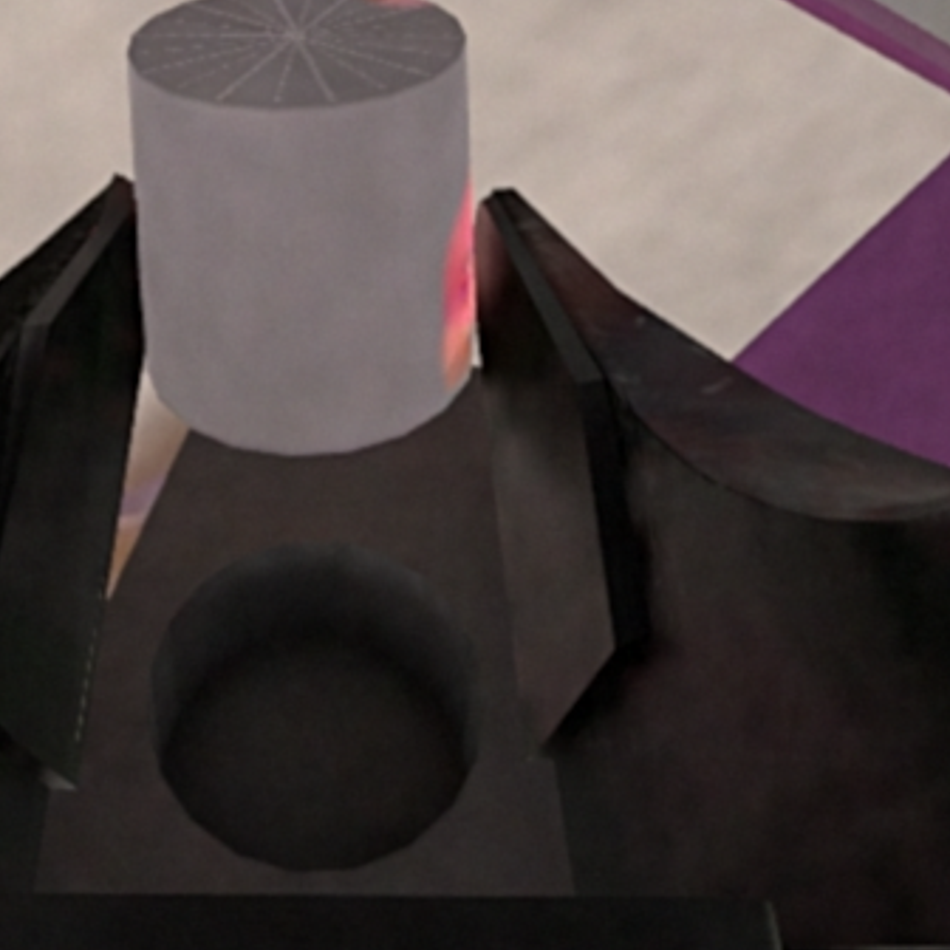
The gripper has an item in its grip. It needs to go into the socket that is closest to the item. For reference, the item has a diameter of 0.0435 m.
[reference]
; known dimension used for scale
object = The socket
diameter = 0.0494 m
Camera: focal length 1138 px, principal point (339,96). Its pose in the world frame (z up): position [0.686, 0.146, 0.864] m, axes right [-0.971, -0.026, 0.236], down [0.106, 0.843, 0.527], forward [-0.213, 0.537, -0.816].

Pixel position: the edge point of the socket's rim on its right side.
(485,689)
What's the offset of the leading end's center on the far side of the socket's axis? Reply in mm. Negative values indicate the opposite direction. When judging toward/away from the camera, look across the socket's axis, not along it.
16.0
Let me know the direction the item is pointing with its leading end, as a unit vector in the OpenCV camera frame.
[0.03, 0.91, 0.41]
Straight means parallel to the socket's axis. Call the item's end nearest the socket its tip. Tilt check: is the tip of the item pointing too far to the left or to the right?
right
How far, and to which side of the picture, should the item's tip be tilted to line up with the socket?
3.2° to the left
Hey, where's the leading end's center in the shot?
(310,341)
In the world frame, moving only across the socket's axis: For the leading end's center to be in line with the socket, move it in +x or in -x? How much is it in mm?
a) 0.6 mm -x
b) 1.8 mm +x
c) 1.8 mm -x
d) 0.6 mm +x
b
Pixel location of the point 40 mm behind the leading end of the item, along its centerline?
(298,66)
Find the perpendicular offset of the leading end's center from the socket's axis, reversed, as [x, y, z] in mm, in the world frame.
[1.8, 0.0, 16.0]
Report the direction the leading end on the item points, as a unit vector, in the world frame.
[-0.02, 0.99, 0.15]
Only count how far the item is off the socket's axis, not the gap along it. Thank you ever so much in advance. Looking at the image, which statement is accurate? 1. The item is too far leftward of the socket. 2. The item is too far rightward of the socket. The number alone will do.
1
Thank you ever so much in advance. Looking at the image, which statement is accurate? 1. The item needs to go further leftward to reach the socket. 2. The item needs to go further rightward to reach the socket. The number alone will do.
2
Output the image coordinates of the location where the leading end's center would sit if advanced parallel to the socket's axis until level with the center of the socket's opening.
(305,588)
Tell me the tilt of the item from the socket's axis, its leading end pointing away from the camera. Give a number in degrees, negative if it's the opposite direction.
-8.4
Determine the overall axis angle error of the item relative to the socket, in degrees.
9.0°
